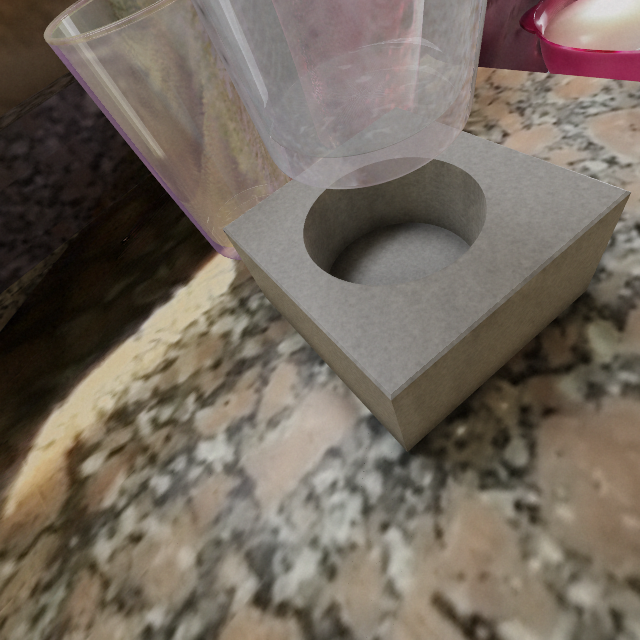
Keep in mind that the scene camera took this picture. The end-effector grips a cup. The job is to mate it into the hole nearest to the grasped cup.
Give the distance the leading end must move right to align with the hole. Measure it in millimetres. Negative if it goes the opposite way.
+2.4

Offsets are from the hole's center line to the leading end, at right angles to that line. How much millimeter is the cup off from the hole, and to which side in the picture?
2.4 mm to the left

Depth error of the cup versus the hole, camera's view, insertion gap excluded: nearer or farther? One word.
farther

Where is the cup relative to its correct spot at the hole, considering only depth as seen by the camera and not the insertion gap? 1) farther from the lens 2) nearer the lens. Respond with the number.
1

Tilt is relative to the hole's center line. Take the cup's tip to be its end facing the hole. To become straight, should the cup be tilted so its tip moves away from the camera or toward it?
It should be tilted so its tip moves toward the camera.

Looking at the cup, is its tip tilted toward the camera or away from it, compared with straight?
away
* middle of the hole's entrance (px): [389, 214]
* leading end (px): [365, 123]
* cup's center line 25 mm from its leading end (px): [347, 20]
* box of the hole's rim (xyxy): [303, 157, 486, 285]

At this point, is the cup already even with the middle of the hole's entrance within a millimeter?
no
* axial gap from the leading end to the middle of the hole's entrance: 32.6 mm
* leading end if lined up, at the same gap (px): [374, 123]
